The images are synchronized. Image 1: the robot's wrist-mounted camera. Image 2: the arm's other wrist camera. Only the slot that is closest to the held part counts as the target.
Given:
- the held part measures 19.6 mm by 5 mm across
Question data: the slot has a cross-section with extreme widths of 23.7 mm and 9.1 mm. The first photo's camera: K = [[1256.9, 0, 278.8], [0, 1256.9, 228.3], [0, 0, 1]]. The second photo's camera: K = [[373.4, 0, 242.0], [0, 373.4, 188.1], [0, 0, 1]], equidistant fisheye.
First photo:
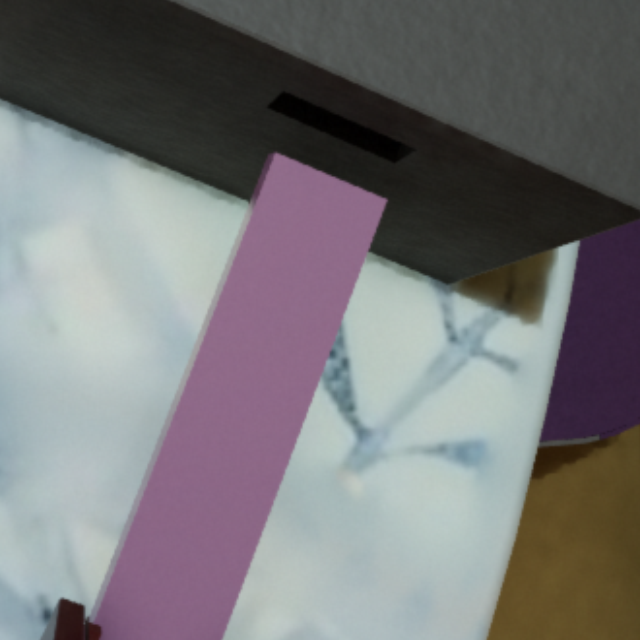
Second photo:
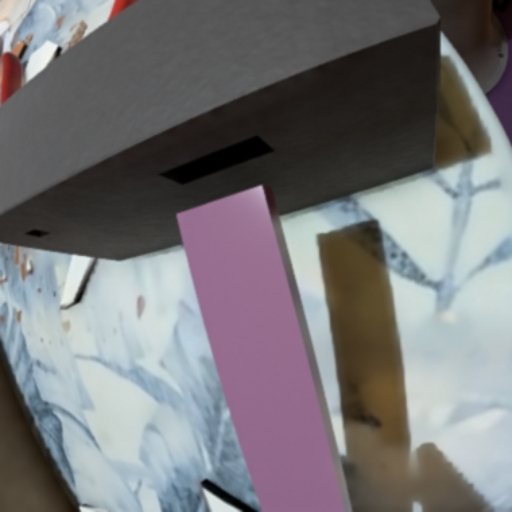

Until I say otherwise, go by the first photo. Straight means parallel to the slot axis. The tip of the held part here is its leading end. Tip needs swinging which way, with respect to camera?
Away from the camera.
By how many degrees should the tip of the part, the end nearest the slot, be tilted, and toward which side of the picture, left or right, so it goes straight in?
3° to the left
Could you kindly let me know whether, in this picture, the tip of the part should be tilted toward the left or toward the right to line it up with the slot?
The tip should be tilted toward the left.
